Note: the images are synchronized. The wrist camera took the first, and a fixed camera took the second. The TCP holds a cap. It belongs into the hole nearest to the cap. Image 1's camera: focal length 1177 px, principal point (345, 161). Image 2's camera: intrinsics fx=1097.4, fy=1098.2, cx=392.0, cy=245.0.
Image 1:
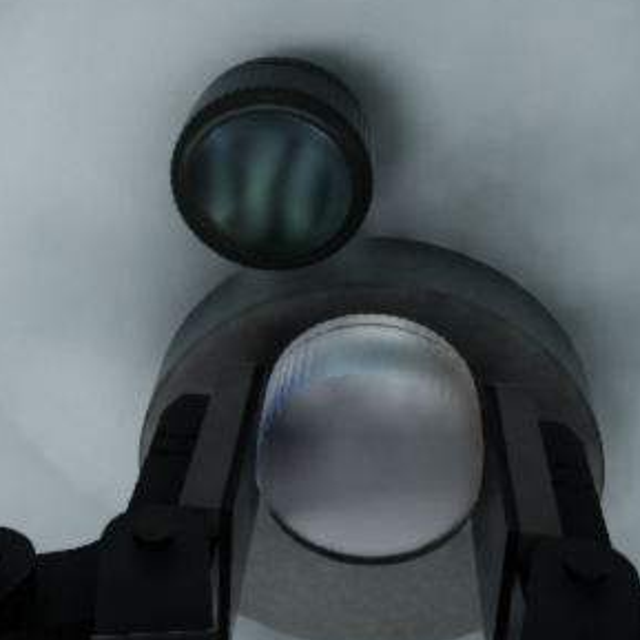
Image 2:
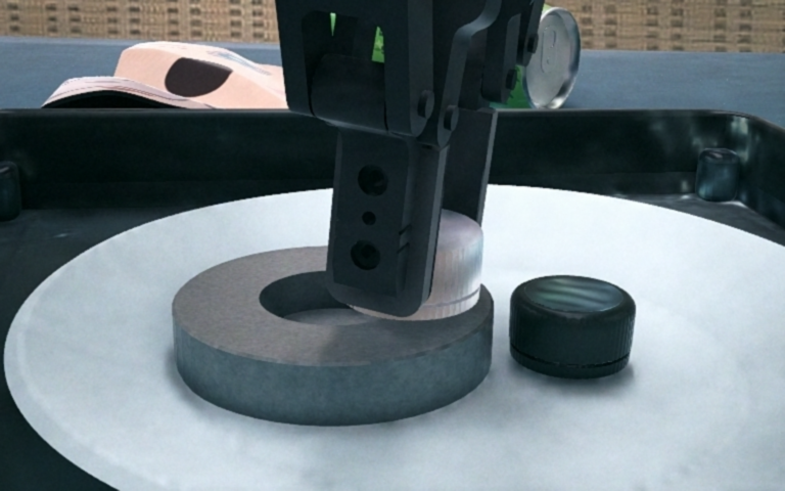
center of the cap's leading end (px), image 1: (371, 400)
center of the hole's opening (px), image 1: (369, 483)
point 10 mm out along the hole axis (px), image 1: (367, 527)
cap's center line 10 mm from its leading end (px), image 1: (369, 443)
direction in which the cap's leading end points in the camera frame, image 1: [0.05, -0.43, 0.90]
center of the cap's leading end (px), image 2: (409, 294)
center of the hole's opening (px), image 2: (334, 296)
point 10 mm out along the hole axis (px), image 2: (334, 256)
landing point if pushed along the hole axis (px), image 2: (409, 306)
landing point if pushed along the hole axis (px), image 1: (372, 389)
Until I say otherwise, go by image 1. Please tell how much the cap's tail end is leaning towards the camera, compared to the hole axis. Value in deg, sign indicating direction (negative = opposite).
-0.2
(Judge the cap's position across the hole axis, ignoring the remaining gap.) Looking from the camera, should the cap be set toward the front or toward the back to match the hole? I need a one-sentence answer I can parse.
It should be set toward the back.
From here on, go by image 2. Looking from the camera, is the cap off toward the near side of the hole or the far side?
Near side
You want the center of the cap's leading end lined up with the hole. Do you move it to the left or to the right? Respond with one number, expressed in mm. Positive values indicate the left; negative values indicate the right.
17.8
